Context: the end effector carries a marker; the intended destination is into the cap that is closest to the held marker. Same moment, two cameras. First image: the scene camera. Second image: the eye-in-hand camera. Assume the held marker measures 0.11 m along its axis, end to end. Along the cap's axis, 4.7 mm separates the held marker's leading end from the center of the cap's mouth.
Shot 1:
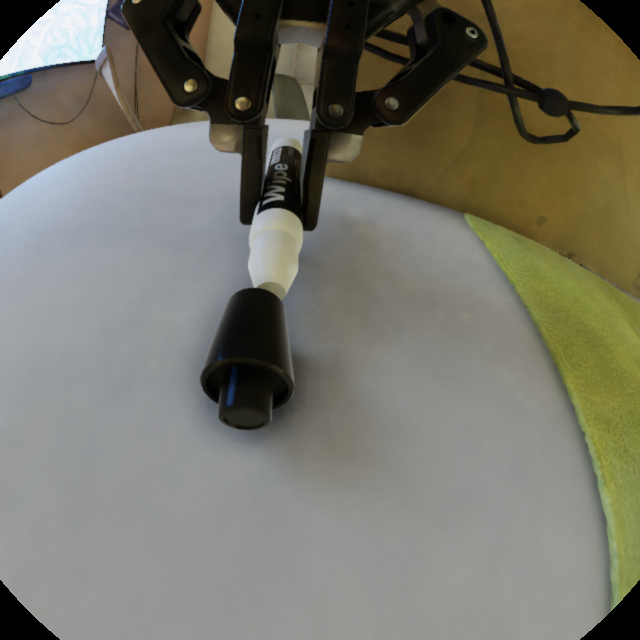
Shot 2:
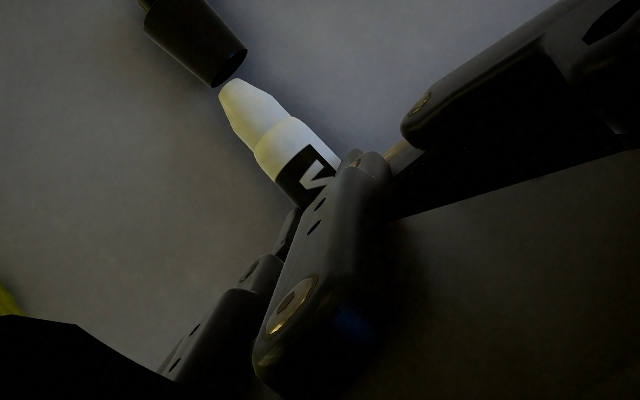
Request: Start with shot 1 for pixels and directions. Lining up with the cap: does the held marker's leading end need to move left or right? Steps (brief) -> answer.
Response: Leading end at (270, 292), cap at (255, 311)
Gap along the axis ≈ 4.7 mm
Pushed straight in, it lands at (269, 304)
Its miss has a component of 13.2 px right
Scale that way ≈ 3.97 px/mm
Offset = 13.2 / 3.97 = 3.3 mm
Answer: left
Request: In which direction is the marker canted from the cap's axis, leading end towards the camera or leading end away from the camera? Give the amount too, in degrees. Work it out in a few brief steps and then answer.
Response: Leading end at (270, 292)
50 mm back along its center line: (280, 199)
If it were straight, that would be at (278, 219)
The difference has a component of 20.2 px towards the camera
At about 2.31 px/mm, that's 20.2 / 2.31 = 8.7 mm
Its tail end leans asin(8.7 / 50) = 10° that way, so its leading end points away from the camera
Answer: away, 10°
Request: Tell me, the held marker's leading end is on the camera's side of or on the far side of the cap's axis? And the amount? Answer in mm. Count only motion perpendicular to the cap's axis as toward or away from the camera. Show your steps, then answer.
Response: Shot 1: leading end at (270, 292), cap at (255, 311)
Shot 2: leading end at (229, 88), cap at (228, 67)
Let g be the gap along the axis, d the offset away from shot 1's camera, and s the offset to the right in shot 1
s ≈ 3.3 mm
In shot 1 it looks 5.5 mm out along the axis: 0.66 g - 0.75 d + 0.03 s = 5.5
In shot 2 it looks 4.1 mm out along the axis: 0.97 g + 0.24 d + 0.06 s = 4.1
Solving: g = 4.8 mm, d = -3.0 mm
Answer: camera's side, 3.0 mm
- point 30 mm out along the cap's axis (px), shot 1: (264, 253)
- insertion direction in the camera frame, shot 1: [0.08, 0.68, -0.73]
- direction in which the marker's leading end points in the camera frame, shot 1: [0.05, 0.79, -0.61]
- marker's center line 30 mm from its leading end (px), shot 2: (301, 165)
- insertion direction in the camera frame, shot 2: [-0.72, -0.70, -0.05]
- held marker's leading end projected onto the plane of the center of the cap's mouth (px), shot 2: (217, 76)
